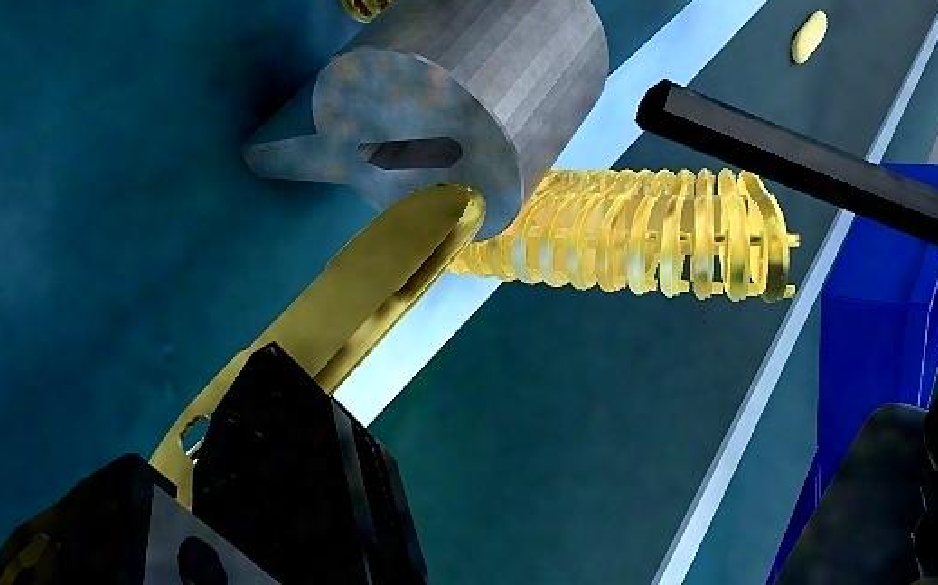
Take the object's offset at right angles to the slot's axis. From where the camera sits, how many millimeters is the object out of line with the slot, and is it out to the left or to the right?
15.4 mm, to the right
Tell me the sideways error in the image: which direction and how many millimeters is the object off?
Right, 15.4 mm
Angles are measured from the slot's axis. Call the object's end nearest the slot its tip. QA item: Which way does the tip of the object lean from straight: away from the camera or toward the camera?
The tip leans 11° toward the camera.
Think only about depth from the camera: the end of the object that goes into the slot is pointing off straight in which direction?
Toward the camera
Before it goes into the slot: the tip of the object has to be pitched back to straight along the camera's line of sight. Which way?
Away from the lens
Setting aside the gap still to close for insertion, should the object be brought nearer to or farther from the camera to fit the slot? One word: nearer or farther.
farther
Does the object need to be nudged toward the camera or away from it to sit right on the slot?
Away from it
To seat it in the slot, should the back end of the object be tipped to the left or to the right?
right
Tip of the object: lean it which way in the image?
Left
